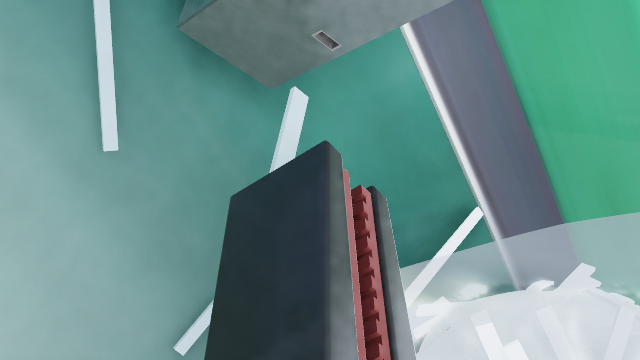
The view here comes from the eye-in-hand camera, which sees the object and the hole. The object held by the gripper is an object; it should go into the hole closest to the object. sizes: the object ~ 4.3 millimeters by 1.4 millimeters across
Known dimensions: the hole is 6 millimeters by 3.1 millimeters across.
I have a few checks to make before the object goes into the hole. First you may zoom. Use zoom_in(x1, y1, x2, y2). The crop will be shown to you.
zoom_in(120, 0, 410, 290)
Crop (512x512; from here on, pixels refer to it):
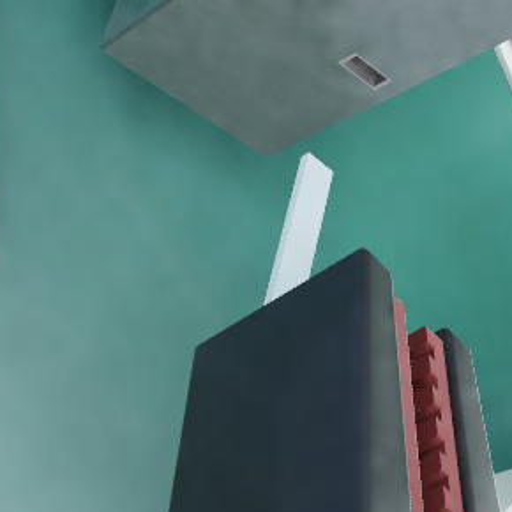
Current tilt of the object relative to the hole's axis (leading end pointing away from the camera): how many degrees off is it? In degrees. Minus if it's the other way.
11
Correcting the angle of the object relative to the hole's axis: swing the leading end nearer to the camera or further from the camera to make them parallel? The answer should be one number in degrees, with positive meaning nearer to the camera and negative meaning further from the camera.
11
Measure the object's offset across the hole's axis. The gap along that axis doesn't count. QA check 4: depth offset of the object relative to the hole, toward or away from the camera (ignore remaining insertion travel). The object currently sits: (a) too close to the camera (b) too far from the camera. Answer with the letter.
a
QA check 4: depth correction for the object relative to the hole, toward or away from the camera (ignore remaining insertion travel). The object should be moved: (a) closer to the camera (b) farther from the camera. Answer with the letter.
b
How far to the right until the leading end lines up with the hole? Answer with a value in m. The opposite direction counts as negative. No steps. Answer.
0.0030
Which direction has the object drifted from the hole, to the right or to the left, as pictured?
It has drifted to the left.
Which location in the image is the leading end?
(317, 164)
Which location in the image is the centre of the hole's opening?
(365, 71)
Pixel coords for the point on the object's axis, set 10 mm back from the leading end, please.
(303, 223)
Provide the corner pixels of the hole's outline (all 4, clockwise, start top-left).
(341, 63), (356, 55), (388, 79), (373, 87)
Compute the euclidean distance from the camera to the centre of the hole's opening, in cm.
16.8 cm
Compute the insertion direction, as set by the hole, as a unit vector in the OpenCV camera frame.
[0.21, -0.88, 0.42]
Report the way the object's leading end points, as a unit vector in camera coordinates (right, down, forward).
[0.16, -0.79, 0.59]
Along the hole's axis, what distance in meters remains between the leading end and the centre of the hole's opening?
0.0209 m
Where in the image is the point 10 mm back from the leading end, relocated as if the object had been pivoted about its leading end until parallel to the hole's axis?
(299, 231)
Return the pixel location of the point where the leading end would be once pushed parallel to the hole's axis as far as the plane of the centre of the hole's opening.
(352, 35)
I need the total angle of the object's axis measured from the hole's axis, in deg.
11 degrees
